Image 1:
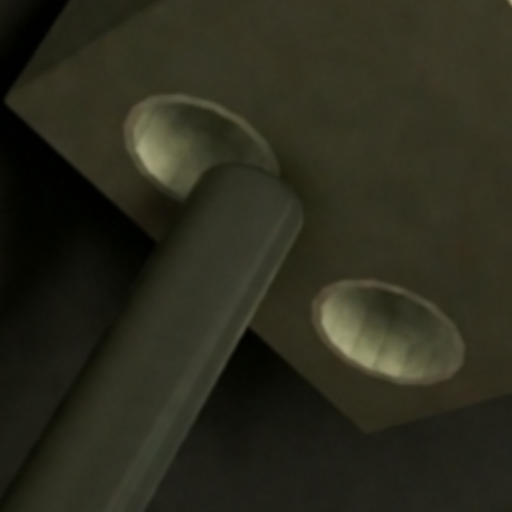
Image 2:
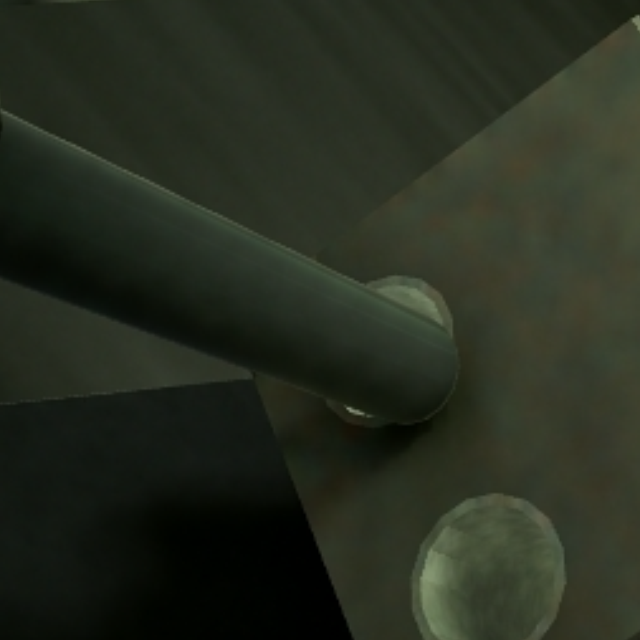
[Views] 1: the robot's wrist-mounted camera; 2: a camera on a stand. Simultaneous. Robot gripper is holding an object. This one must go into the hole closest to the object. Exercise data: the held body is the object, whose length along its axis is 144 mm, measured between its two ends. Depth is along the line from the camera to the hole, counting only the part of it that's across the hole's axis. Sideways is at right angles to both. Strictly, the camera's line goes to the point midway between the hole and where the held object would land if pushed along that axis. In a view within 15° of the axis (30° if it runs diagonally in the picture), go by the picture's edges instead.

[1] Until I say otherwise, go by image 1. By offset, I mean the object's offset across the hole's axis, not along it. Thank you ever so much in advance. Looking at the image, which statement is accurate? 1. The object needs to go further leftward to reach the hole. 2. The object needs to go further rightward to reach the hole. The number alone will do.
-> 1

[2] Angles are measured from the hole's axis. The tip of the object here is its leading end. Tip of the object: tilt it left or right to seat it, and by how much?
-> Left by 3°

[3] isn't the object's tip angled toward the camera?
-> yes

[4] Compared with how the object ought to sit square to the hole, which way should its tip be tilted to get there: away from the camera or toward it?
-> Away from the camera
